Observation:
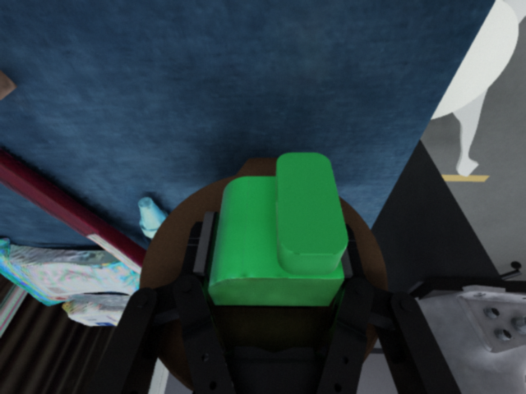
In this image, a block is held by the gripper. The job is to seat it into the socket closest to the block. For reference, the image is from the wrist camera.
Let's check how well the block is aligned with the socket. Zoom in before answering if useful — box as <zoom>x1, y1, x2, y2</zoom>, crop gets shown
<zoom>150, 110, 380, 340</zoom>
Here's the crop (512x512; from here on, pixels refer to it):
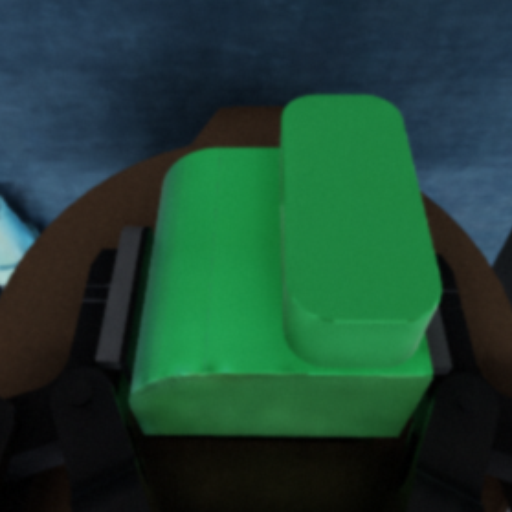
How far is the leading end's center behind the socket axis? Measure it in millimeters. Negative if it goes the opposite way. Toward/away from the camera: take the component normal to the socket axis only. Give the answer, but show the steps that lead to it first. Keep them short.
Leading end at (269, 320), socket at (250, 323)
Gap along the axis ≈ 2.1 mm
Pushed straight in, it lands at (269, 324)
Its miss has a component of 0.8 px toward the viewer
Scale that way ≈ 3.27 px/mm
Offset = 0.8 / 3.27 = 0.2 mm
Answer: -0.2
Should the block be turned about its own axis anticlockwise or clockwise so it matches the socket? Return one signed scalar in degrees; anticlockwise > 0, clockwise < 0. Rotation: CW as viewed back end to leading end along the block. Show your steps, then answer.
Across its leading end, its midline runs from (158, 320) to (381, 321)
Matched to the socket, that would run from (159, 318) to (381, 323)
So it's rolled about 1° anticlockwise
Answer: -1
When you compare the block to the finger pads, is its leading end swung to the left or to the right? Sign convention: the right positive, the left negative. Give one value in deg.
1
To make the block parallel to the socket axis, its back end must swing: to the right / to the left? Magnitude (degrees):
0°
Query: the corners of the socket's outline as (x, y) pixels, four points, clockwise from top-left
(155, 232), (352, 234), (374, 443), (120, 437)
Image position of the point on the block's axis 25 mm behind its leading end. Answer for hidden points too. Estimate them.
(270, 272)
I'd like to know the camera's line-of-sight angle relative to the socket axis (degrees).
27
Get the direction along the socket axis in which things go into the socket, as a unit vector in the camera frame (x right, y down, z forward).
[0.02, 0.64, 0.77]
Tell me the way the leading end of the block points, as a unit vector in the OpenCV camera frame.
[0.02, 0.65, 0.76]
